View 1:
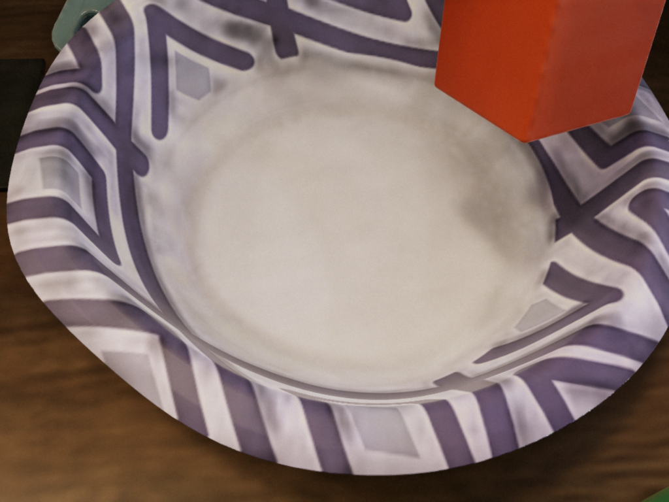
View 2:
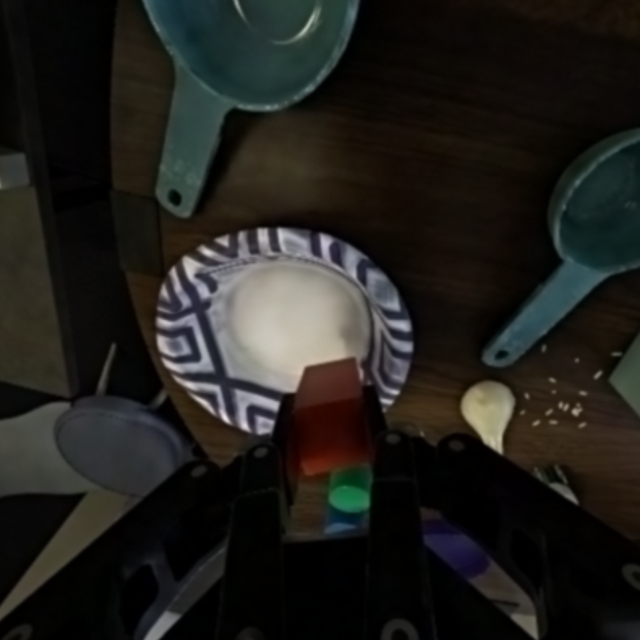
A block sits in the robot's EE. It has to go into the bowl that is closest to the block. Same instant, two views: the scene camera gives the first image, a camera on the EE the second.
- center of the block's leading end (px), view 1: (528, 101)
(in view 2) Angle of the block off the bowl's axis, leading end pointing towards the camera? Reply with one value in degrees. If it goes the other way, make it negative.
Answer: -20
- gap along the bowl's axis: 0.0128 m
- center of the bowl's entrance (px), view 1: (362, 130)
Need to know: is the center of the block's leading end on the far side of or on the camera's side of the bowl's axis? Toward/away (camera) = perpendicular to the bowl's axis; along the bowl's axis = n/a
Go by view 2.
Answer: far side
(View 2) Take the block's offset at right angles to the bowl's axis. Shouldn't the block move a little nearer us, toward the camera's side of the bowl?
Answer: Yes
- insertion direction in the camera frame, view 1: [-0.06, 0.54, 0.84]
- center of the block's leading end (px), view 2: (335, 385)
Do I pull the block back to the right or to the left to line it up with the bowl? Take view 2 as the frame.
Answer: left
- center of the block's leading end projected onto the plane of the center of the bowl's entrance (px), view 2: (337, 371)
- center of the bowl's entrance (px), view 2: (282, 354)
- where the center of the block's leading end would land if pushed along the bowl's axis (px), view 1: (512, 142)
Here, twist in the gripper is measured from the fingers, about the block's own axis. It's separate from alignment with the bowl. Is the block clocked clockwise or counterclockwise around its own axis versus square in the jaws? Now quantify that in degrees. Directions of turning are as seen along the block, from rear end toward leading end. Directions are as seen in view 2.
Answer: counterclockwise, 7 deg
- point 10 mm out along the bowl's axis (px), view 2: (278, 364)
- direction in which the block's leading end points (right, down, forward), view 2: [0.01, -0.19, 0.98]
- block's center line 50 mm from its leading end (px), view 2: (332, 427)
